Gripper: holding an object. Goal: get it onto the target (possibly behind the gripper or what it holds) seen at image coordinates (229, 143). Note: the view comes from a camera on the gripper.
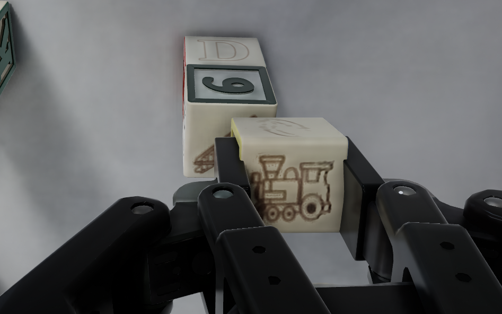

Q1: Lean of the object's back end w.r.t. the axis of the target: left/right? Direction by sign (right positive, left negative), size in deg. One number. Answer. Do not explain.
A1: 4
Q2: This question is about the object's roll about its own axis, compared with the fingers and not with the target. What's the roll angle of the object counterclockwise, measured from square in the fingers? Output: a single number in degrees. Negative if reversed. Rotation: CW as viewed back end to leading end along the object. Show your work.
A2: Across its leading end, its midline runs from [230, 158] to [320, 158]
Square in the fingers, that would run from [230, 159] to [320, 157]
So it's rolled about 1° clockwise
Answer: -1
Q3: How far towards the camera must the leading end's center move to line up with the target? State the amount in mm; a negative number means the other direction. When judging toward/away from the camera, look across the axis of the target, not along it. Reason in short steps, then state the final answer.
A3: Leading end at [275, 158], target at [229, 143]
Gap along the axis ≈ 7.0 mm
Pushed straight on, it lands at [272, 146]
Its miss has a component of 11.8 px farther from the camera
Scale that way ≈ 2.42 px/mm
Offset = 11.8 / 2.42 = 4.9 mm
Answer: 4.9
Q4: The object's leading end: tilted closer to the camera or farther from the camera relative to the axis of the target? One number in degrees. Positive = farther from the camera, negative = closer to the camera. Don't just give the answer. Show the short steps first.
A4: If it were straight, the object would be seen about 37° from end-on
It's seen about 19° from end-on
Its back end leans 37 - 19 = 18° closer to the camera, so its leading end points farther from the camera
Answer: 18
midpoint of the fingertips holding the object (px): [279, 166]
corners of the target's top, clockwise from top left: [186, 102], [278, 104], [267, 180], [183, 178]
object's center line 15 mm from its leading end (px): [283, 172]
